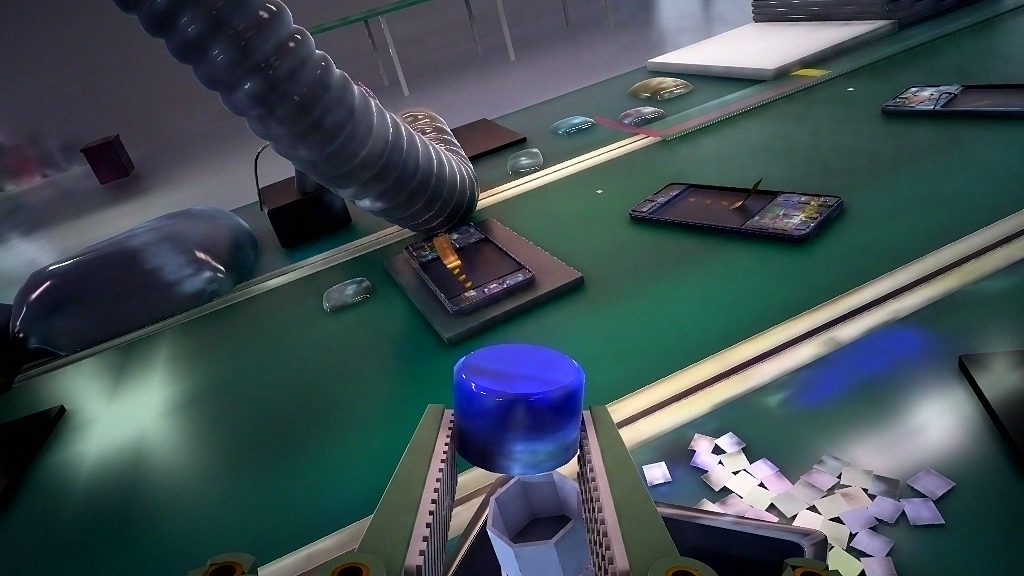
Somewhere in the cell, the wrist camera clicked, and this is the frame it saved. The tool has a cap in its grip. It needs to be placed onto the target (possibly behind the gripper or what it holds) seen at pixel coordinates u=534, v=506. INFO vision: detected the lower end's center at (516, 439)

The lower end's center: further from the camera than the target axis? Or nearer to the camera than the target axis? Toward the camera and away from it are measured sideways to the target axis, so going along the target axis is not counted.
further
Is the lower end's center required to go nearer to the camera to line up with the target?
yes
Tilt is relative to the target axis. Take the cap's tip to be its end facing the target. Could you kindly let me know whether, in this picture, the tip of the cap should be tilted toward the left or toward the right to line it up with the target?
The tip should be tilted toward the right.
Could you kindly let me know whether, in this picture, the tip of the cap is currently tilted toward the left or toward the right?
The tip is tilted toward the left.
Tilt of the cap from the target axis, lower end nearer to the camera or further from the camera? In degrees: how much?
nearer, 7°
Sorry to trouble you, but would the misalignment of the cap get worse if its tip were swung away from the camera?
No
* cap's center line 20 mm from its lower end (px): (519, 371)
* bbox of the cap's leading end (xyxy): [453, 408, 579, 475]
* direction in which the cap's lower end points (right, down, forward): [-0.03, 0.95, 0.31]
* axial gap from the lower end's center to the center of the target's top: 21.1 mm
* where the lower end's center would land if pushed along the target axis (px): (534, 494)
